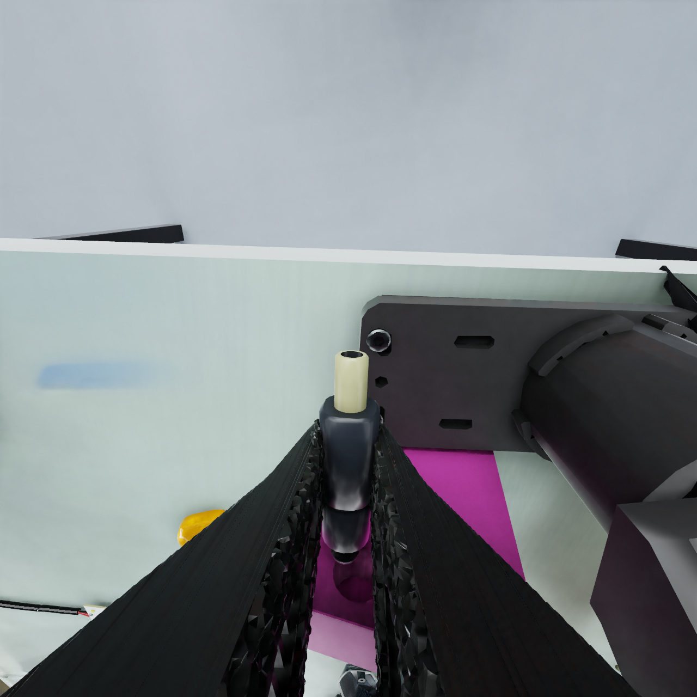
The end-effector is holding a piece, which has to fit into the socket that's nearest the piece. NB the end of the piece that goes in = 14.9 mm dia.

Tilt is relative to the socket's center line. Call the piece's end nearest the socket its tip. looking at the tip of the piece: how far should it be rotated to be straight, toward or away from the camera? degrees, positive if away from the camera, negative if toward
+9°
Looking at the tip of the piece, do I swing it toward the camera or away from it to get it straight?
Away
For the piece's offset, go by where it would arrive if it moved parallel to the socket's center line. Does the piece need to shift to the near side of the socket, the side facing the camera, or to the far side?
near
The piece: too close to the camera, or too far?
Too far
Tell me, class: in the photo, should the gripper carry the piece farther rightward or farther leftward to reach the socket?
It should carry it farther rightward.
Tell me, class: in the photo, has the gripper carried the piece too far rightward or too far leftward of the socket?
It has carried it too far leftward.
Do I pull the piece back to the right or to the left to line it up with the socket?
right
